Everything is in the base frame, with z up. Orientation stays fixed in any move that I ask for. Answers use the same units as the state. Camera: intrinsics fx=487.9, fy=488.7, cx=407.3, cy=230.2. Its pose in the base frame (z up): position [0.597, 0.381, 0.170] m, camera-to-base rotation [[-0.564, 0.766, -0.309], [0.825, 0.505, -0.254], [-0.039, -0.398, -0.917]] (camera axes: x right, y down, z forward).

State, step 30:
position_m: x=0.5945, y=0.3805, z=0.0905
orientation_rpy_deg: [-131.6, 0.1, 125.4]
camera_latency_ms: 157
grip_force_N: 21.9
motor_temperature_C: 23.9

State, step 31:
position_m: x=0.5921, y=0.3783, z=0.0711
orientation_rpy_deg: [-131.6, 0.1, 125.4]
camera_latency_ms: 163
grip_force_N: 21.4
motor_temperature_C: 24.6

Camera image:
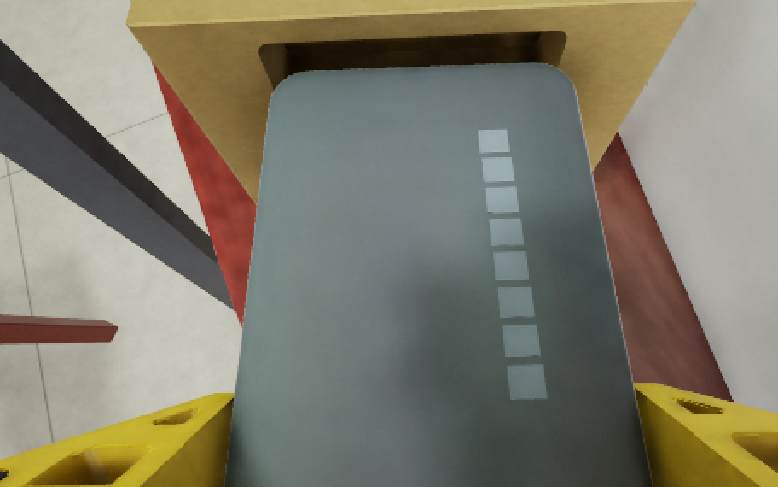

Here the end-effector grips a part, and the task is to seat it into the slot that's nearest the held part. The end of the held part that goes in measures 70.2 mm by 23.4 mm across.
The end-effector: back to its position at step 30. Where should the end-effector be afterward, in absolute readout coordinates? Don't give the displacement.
x=0.5945, y=0.3805, z=0.0905
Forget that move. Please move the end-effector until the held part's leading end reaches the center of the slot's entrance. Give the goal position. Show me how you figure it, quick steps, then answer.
Now at x=0.5921, y=0.3783, z=0.0711
Move by x=-0.0009, y=-0.0030, z=0.0047
x: 0.5921 - 0.0009 = 0.5912
y: 0.3783 - 0.0030 = 0.3753
z: 0.0711 + 0.0047 = 0.0758
Answer: x=0.5912, y=0.3753, z=0.0758
